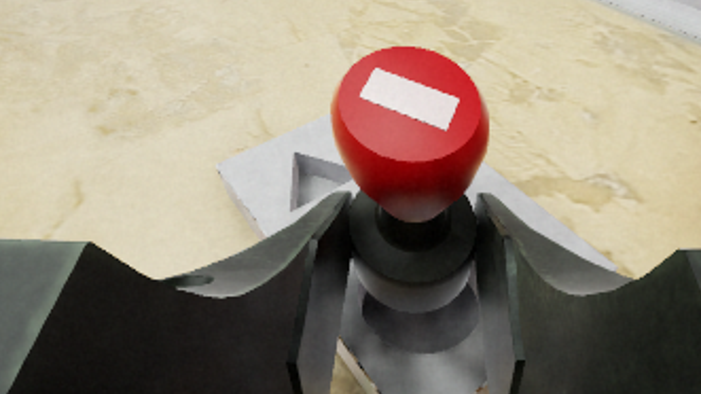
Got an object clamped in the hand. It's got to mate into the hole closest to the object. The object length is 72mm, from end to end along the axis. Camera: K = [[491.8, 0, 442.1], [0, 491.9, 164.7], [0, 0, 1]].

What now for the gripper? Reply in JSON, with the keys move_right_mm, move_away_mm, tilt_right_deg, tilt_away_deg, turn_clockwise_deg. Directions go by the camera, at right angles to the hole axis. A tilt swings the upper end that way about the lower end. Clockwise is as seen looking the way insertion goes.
{"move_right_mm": 2.0, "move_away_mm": -9.8, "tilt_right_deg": 0, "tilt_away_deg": 11, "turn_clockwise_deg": 0}
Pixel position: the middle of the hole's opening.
(420, 292)
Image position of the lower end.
(412, 253)
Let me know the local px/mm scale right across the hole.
3.2
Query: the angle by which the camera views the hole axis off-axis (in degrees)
31°
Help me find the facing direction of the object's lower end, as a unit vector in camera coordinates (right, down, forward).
[-0.02, 0.57, 0.82]
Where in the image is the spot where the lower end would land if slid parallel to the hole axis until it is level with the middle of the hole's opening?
(412, 265)
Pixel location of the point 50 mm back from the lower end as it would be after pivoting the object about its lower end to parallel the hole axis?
(405, 133)
